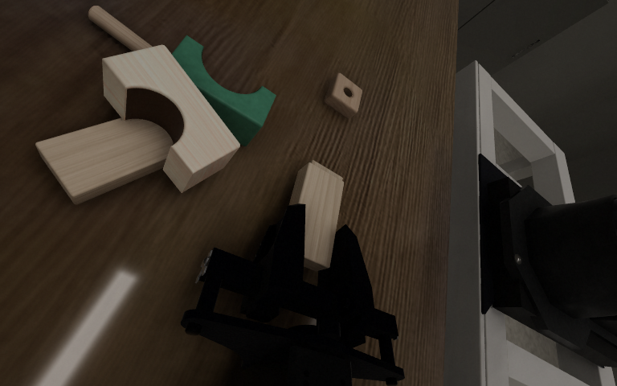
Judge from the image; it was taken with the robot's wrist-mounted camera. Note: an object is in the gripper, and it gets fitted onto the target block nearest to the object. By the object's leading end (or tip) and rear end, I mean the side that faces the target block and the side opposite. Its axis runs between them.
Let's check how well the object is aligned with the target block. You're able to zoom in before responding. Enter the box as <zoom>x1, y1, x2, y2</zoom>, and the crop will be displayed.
<zoom>190, 140, 400, 350</zoom>
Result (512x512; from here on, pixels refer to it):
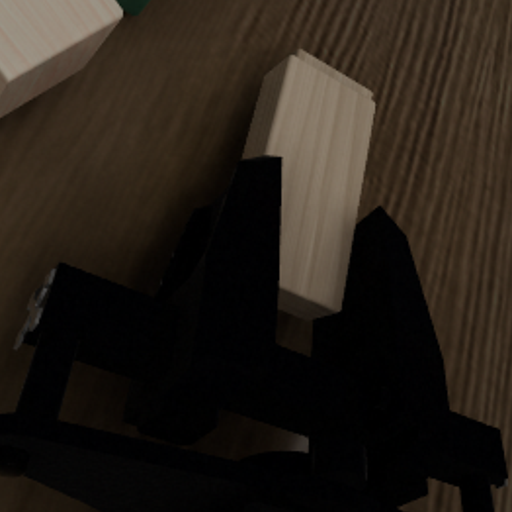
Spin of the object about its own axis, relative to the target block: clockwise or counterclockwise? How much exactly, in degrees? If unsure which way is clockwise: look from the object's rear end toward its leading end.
Counterclockwise, 0.9°
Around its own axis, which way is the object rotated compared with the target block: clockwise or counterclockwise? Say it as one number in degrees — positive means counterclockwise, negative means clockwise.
0.9
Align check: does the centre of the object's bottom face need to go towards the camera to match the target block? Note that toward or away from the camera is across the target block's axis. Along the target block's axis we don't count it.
No
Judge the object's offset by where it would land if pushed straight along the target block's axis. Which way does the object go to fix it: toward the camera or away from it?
Away from the camera, 18.5 mm.
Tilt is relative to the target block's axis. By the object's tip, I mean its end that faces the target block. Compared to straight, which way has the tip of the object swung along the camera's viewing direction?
Toward the camera
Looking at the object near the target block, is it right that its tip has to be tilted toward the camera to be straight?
No
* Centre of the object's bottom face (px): (284, 191)
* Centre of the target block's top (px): (317, 153)
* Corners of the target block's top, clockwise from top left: (299, 44), (376, 90), (336, 273), (245, 230)
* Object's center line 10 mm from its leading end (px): (306, 179)
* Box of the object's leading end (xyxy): [206, 74, 346, 322]
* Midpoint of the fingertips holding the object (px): (300, 209)
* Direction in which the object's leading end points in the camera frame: [-0.54, 0.35, 0.77]
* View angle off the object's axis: 37.0°
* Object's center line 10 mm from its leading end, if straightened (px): (305, 181)
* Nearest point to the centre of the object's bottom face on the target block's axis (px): (326, 148)
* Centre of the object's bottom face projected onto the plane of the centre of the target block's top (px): (274, 196)
